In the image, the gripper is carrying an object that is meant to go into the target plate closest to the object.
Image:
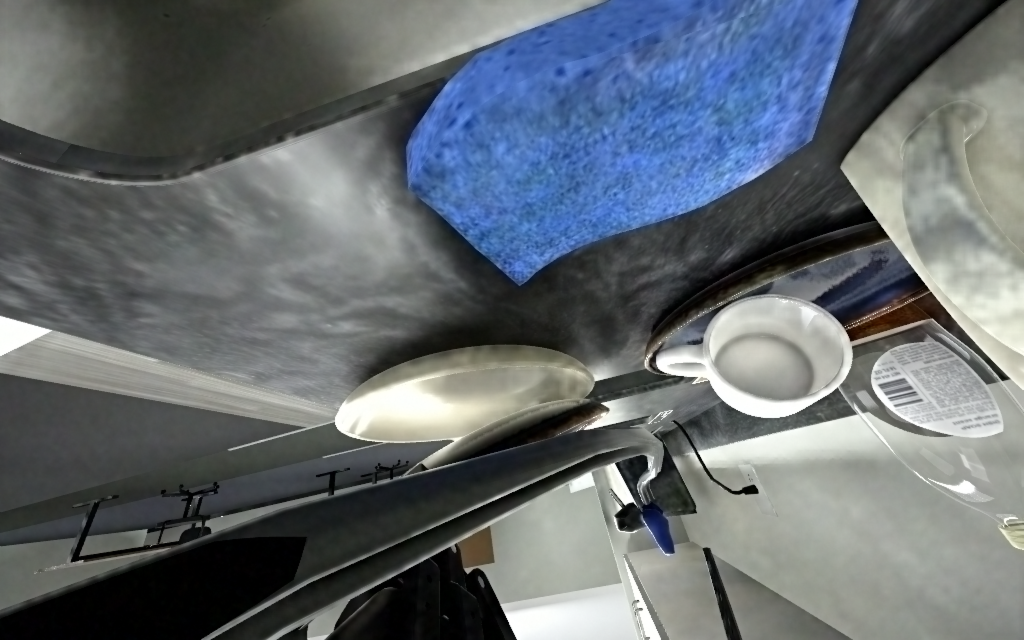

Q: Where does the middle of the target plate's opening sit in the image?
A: [474, 413]
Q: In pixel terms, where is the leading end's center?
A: [480, 447]
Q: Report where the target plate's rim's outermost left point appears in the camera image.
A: [349, 434]
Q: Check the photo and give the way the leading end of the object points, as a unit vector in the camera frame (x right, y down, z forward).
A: [-0.45, -0.78, 0.43]
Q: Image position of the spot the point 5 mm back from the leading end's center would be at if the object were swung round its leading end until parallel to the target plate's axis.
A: [481, 453]
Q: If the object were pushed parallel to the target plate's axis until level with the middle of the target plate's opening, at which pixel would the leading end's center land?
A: [476, 412]
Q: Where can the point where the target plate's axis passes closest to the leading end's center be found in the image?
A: [479, 447]
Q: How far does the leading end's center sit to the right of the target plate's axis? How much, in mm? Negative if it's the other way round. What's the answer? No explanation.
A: +1.3
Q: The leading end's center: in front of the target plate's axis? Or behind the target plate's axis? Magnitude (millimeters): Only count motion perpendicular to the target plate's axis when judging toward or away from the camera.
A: Hard to tell from this view: probably between 8.0 mm in front and 8.0 mm behind. A closer look or another angle would help.
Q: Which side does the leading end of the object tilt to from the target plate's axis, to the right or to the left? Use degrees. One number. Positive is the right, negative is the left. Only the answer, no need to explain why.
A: -16
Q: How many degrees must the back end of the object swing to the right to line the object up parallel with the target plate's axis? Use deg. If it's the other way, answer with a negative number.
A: -16
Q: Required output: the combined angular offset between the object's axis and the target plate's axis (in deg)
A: 16°
